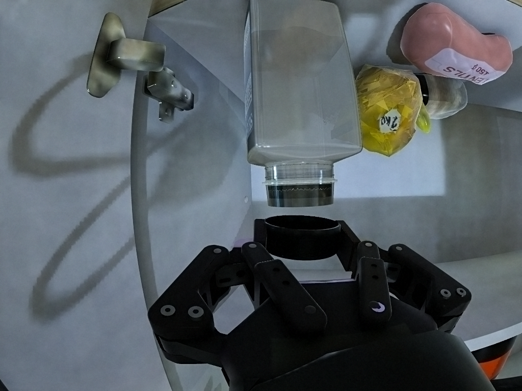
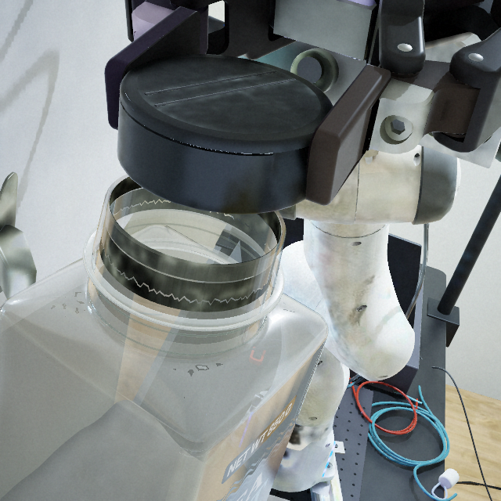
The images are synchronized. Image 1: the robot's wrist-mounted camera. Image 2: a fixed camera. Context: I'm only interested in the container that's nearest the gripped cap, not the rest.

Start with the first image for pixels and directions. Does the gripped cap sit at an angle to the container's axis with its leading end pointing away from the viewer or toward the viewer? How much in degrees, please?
toward, 2.1 degrees
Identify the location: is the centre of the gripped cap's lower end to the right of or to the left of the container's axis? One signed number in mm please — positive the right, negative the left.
+1
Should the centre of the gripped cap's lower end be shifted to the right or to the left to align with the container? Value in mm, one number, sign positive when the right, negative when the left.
-1
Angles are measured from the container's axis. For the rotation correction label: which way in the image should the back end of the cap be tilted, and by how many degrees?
Right, 4.6°
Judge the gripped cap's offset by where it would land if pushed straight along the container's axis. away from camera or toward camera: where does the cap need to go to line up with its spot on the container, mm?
away from camera, 11 mm
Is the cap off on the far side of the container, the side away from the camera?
No
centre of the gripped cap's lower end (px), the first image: (302, 221)
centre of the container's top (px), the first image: (300, 204)
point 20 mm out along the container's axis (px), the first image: (301, 230)
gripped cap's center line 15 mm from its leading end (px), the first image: (300, 241)
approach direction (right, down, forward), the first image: [-0.04, -1.00, -0.04]
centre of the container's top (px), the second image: (197, 212)
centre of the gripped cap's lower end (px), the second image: (220, 160)
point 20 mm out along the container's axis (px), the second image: (212, 144)
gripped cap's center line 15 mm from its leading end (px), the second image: (227, 108)
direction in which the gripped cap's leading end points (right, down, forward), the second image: [-0.14, 0.82, 0.56]
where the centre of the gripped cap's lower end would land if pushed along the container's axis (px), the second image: (212, 196)
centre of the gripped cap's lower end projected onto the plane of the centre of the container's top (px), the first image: (301, 205)
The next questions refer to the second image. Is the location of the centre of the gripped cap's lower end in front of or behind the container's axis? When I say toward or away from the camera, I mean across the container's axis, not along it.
behind
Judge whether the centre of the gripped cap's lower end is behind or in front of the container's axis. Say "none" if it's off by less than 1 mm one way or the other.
behind
